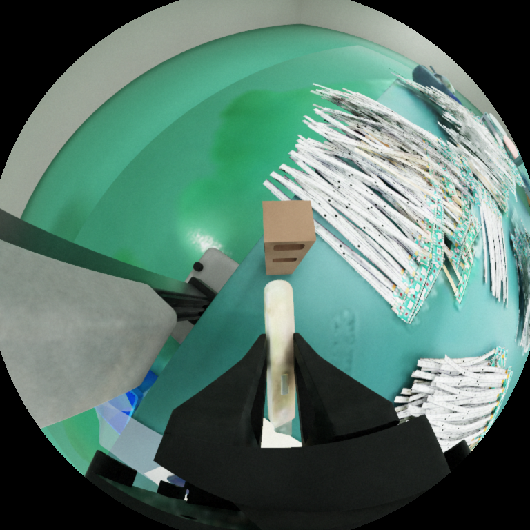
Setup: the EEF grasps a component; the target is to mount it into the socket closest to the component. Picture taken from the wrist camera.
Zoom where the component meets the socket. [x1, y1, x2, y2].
[200, 210, 390, 400]
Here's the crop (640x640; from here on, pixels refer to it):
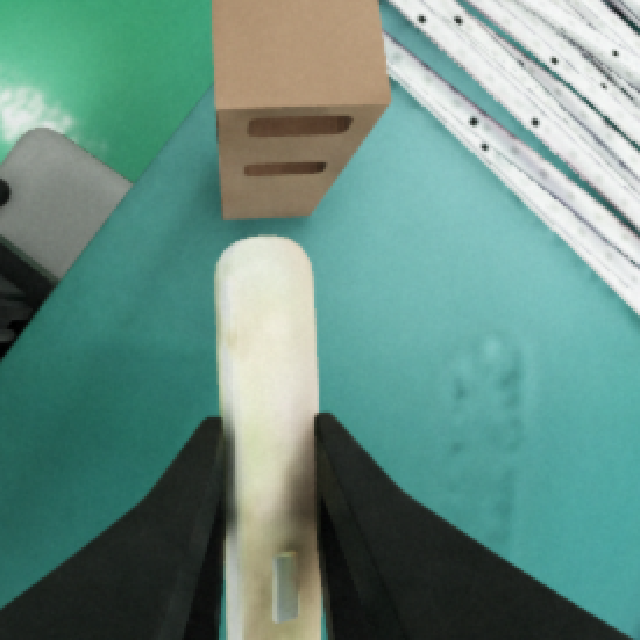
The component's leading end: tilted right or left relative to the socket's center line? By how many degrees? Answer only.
0°
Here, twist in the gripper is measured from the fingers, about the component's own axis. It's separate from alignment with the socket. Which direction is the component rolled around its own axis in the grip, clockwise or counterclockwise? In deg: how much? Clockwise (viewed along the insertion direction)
23° clockwise
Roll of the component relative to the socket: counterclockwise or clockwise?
clockwise
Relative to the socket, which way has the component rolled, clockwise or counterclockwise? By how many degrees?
20° clockwise
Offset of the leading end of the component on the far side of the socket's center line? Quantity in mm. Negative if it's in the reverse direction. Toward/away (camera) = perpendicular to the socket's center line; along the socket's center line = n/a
3
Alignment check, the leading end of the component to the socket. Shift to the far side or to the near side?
near side
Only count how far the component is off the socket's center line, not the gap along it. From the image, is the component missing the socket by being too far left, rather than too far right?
Yes
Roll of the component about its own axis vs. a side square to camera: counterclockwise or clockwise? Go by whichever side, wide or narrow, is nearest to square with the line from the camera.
clockwise
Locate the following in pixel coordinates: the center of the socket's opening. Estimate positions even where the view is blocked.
[299, 126]
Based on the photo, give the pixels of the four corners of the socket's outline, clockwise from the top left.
[248, 118], [356, 114], [345, 134], [246, 137]
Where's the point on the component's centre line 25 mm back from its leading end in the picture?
[267, 375]
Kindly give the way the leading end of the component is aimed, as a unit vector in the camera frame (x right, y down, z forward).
[-0.03, -0.98, 0.21]
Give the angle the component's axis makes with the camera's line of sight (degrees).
83
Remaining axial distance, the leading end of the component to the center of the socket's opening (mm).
19 mm
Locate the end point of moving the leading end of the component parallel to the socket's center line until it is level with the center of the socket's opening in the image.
[256, 134]
